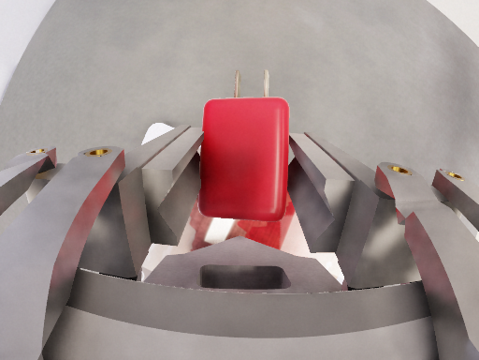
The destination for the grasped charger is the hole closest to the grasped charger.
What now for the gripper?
Twist the grasped charger 13° anticlockwise, as seen from its tail end. Shift the grasped charger 3.8 mm toward the viewer. Then slide it straight in.
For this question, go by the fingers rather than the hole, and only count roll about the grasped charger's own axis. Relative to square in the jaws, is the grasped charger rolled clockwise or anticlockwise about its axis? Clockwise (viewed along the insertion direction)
Clockwise
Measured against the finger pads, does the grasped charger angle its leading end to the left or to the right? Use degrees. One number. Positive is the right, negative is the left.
1
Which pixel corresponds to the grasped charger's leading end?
(243, 217)
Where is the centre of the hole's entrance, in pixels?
(243, 276)
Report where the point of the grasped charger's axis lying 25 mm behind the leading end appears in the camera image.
(245, 157)
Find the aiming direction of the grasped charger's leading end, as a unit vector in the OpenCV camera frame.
[-0.04, 1.00, 0.02]
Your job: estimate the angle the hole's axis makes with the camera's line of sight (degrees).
67
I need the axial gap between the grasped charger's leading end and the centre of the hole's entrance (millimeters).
25.4
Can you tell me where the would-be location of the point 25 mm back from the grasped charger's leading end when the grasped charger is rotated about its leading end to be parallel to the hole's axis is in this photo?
(245, 157)
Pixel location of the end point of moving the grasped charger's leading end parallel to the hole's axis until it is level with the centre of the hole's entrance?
(241, 272)
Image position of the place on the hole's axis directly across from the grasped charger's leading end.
(245, 218)
